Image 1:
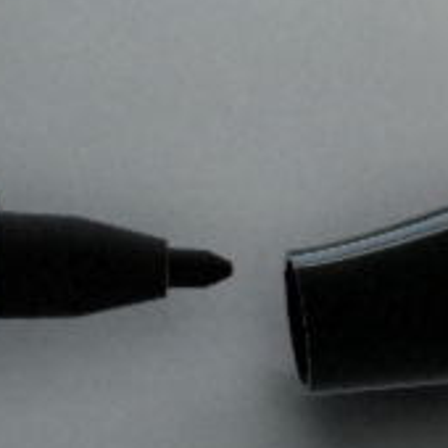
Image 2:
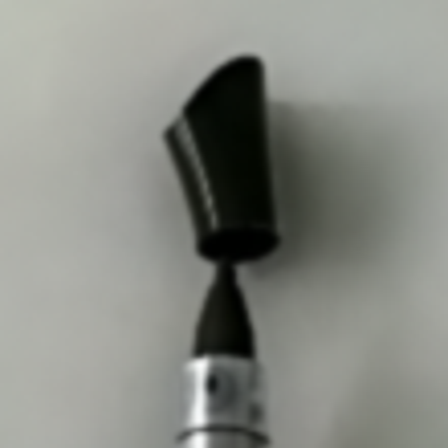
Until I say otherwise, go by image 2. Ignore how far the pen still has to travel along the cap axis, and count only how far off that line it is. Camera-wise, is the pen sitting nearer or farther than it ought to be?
nearer

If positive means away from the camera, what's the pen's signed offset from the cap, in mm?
-7.2 mm

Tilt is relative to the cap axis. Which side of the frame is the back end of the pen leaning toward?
Left

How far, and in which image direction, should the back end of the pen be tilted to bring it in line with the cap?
7° to the right

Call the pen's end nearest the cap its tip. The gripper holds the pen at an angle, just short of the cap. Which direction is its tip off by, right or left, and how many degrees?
Right, 7 degrees

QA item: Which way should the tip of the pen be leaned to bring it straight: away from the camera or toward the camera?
The tip should be leaned 5° toward the camera.

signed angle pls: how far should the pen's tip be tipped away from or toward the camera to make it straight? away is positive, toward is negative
-5°

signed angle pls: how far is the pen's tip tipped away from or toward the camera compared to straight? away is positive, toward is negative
+5°

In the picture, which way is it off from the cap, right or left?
left

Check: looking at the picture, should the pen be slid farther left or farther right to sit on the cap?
Farther right
